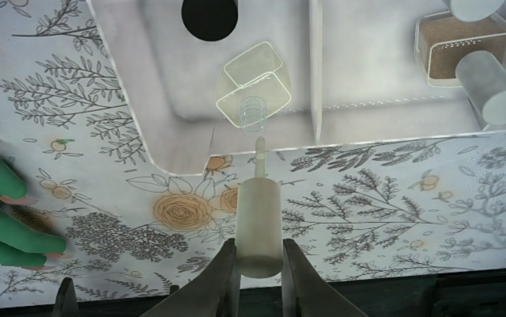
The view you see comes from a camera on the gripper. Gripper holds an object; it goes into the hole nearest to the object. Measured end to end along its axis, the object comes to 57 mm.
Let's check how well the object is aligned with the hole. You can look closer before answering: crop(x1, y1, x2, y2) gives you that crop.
crop(190, 110, 290, 210)
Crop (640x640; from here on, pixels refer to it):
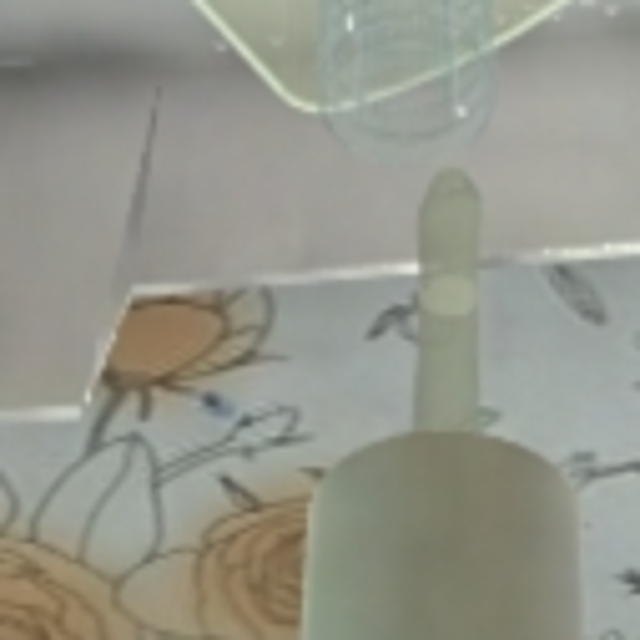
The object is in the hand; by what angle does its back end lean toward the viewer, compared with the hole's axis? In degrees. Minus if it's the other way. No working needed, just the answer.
-3
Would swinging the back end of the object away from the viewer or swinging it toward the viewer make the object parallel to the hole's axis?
Toward
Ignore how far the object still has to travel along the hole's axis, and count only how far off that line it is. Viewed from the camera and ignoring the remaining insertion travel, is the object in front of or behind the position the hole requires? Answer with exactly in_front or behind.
behind
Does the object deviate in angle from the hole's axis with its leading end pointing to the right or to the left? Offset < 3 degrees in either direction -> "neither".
neither
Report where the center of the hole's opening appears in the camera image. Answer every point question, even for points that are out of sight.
(406, 105)
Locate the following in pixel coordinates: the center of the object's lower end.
(449, 179)
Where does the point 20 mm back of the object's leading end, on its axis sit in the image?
(446, 422)
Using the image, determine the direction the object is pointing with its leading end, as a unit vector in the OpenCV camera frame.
[0.02, -0.73, 0.68]
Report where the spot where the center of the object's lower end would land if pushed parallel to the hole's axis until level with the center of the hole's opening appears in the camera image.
(448, 138)
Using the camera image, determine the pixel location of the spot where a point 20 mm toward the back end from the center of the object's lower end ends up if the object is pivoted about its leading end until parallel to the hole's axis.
(455, 410)
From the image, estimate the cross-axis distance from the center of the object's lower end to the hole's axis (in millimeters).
3.8 mm
